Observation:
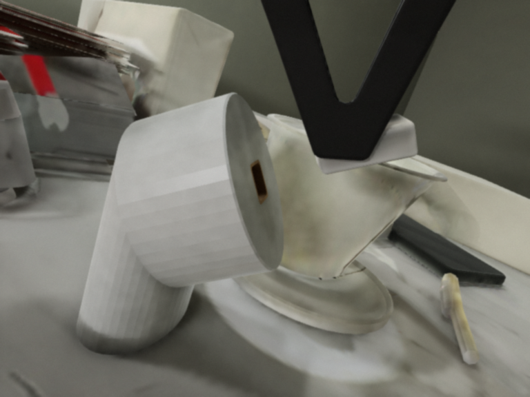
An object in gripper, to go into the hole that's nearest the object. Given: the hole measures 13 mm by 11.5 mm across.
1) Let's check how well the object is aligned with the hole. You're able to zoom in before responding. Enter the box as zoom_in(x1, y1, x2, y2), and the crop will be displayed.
zoom_in(150, 50, 450, 350)
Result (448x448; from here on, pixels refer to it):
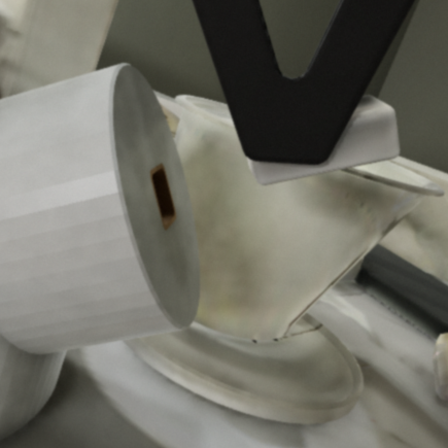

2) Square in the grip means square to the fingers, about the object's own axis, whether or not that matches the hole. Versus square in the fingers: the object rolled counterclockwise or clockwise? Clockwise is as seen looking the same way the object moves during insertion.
Counterclockwise

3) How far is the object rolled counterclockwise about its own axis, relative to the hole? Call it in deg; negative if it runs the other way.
13

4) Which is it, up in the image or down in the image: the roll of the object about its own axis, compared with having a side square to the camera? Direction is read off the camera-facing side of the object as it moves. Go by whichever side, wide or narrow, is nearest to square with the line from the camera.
Down

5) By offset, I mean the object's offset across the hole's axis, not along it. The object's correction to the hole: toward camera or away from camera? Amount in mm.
Away from camera, 11.0 mm.

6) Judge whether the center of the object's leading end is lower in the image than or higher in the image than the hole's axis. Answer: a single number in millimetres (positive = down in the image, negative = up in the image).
-3.9
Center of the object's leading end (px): (245, 156)
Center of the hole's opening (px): (163, 195)
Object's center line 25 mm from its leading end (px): (378, 125)
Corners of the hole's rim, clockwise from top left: (150, 174), (163, 167), (175, 214), (164, 226)
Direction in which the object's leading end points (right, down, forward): [-0.95, 0.21, 0.22]
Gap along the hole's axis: 20.3 mm
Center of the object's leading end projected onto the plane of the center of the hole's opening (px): (147, 180)
